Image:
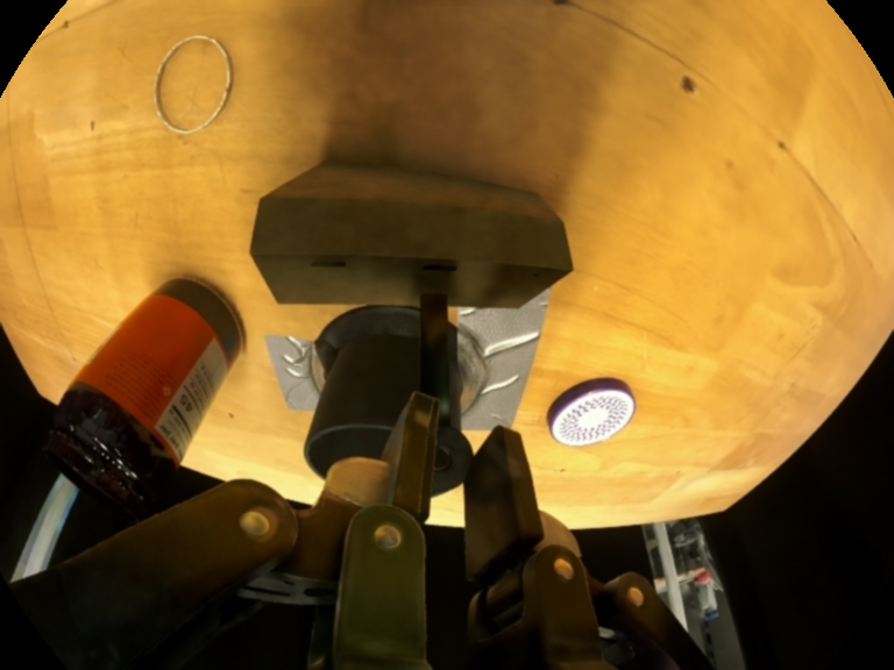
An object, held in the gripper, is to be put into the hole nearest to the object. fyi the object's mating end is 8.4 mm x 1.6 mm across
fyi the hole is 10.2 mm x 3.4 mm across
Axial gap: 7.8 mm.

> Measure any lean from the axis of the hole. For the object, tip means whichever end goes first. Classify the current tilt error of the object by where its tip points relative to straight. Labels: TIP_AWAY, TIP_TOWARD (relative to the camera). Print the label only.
TIP_TOWARD

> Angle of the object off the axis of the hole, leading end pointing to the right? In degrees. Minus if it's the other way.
1.5

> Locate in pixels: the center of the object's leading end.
(433, 293)

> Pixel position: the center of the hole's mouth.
(440, 268)

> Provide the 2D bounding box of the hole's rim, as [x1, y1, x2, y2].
[422, 265, 456, 271]

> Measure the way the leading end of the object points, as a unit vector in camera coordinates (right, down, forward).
[-0.03, -0.99, 0.13]

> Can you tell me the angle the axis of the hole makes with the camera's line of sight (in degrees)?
65.6°

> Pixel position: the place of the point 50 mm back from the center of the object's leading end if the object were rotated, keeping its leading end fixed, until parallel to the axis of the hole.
(444, 470)

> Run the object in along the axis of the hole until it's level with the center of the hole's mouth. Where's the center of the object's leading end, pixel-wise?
(432, 268)

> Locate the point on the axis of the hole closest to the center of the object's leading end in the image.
(441, 292)
